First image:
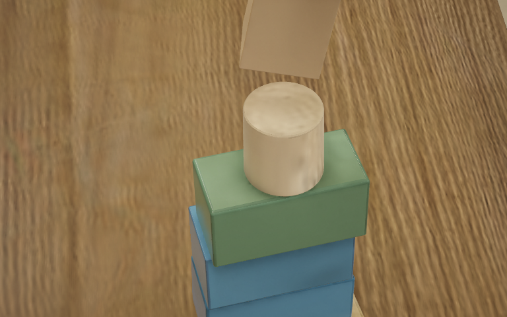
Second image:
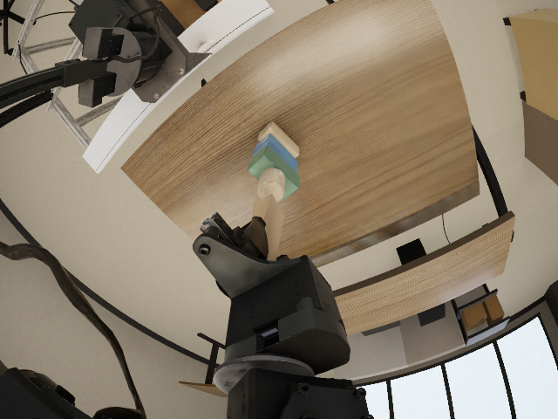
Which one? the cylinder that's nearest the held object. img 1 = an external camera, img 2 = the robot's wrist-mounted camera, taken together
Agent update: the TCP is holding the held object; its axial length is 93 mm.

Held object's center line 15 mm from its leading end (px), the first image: [287, 24]
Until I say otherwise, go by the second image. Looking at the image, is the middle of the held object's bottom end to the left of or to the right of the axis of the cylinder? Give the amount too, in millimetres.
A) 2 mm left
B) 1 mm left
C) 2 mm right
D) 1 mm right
C
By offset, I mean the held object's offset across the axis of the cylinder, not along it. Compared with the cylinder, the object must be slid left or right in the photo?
Left
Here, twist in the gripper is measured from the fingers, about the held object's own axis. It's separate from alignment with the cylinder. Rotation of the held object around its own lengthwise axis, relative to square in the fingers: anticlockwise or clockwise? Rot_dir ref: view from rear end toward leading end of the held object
Clockwise
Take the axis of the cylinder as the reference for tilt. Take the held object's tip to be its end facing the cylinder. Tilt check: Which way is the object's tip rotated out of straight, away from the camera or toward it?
The tip is rotated 13° away from the camera.
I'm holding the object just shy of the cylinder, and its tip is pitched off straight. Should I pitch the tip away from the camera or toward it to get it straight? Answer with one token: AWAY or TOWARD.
TOWARD
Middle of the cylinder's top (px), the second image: [270, 193]
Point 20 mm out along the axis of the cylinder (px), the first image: [283, 65]
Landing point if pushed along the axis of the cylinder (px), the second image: [272, 193]
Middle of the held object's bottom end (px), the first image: [280, 53]
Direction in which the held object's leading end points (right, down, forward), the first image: [-0.16, 0.59, 0.79]
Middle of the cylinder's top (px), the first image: [283, 107]
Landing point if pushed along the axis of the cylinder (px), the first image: [280, 111]
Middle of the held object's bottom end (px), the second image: [270, 208]
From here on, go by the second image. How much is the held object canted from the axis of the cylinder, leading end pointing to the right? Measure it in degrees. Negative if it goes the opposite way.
-1
